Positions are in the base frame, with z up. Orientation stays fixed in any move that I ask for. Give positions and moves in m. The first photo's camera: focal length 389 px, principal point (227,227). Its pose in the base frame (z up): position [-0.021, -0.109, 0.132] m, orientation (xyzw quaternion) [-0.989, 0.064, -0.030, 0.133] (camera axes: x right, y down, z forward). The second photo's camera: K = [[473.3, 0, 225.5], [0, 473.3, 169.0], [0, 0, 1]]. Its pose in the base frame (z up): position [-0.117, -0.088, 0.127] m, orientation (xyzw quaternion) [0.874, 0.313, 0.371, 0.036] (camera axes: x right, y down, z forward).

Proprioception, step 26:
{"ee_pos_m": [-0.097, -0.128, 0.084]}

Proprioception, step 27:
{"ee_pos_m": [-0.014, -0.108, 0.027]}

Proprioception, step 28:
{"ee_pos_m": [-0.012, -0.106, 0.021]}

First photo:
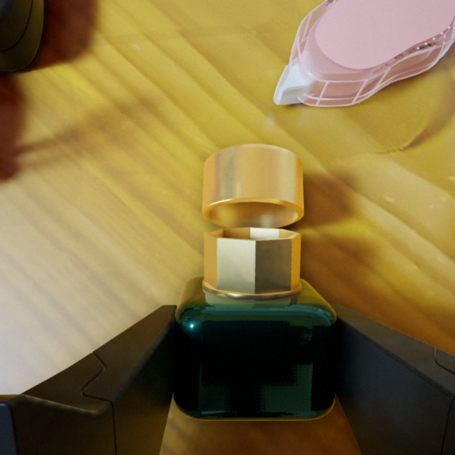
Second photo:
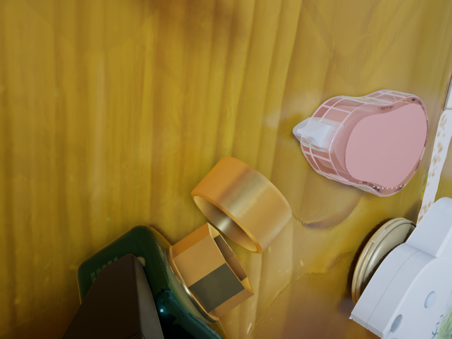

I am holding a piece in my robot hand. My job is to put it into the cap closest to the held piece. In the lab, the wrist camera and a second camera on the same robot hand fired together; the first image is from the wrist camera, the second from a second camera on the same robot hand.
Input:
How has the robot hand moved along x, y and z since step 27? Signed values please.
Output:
[0.002, 0.002, -0.006]

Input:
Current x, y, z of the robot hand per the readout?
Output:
[-0.012, -0.106, 0.021]
